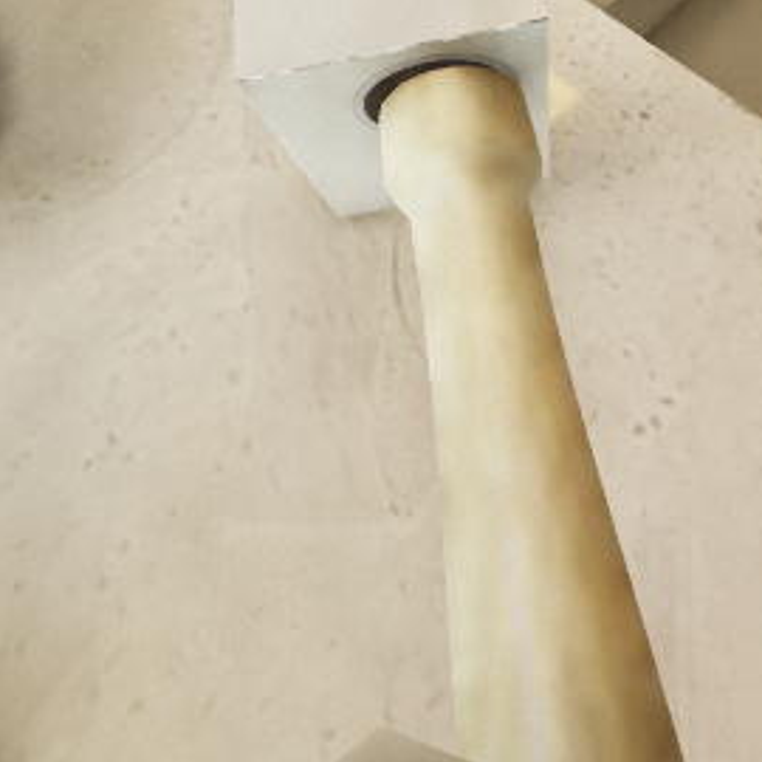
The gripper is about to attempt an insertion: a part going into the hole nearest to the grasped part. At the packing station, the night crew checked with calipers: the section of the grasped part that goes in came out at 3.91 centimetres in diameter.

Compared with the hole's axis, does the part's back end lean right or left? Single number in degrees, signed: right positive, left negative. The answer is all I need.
-0.8

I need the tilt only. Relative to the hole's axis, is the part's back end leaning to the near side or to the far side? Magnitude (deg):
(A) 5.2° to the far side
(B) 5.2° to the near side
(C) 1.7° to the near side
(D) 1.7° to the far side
B

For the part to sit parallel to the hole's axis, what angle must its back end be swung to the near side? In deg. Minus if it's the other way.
-5.2

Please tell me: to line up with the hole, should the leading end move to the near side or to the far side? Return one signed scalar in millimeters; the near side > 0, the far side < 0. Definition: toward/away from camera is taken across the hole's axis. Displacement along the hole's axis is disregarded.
-2.1

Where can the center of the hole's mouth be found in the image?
(435, 99)

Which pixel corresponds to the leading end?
(451, 105)

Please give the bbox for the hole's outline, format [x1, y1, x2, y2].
[363, 59, 508, 132]

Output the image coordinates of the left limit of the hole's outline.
(364, 111)

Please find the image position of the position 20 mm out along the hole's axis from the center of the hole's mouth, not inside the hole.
(448, 167)

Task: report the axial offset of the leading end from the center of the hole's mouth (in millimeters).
3.7

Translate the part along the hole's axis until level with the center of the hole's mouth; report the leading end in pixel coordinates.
(449, 93)
